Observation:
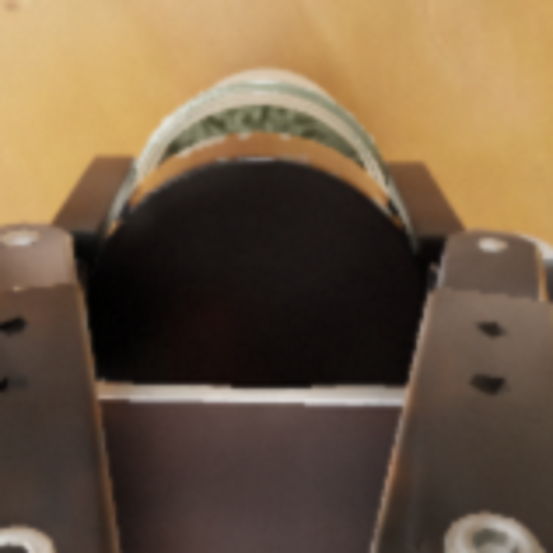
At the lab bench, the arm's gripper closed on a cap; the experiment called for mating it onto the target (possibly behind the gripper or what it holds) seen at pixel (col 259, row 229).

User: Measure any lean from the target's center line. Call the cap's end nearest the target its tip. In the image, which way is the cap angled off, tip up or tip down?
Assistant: Tip up

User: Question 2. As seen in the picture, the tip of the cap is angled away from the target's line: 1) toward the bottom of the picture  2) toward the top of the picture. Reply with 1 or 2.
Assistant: 2

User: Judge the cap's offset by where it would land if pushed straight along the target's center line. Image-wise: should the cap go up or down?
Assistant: Up
